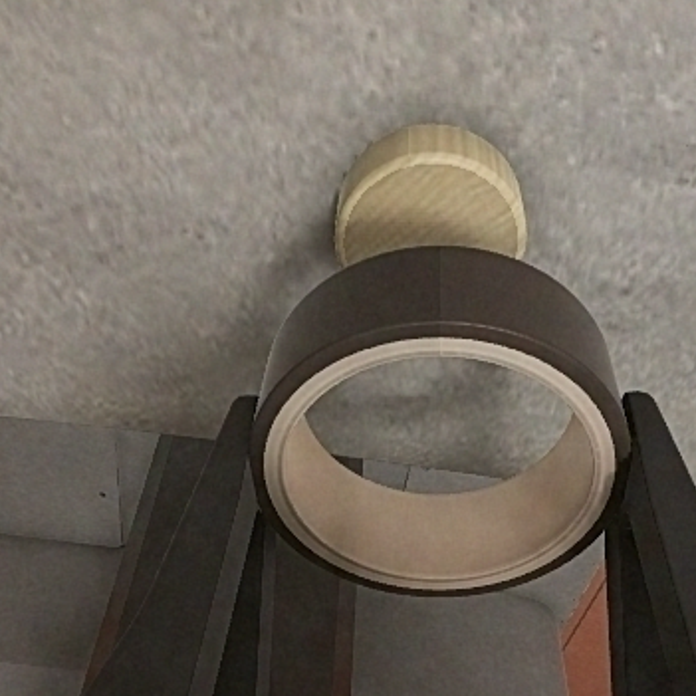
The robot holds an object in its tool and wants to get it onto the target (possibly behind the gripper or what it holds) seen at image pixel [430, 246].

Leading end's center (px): (437, 397)
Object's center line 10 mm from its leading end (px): (437, 444)
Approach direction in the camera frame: [0.02, -0.70, 0.72]
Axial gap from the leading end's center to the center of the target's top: 34 mm
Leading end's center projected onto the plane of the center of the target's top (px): (432, 269)
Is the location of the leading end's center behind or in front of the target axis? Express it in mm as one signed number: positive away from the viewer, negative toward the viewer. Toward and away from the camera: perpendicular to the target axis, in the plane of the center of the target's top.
4
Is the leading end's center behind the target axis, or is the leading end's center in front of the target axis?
Behind
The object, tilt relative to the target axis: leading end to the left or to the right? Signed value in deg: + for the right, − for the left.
1
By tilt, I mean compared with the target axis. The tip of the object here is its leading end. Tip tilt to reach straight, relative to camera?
2° toward the camera.
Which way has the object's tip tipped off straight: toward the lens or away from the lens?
Away from the lens, by 2°.
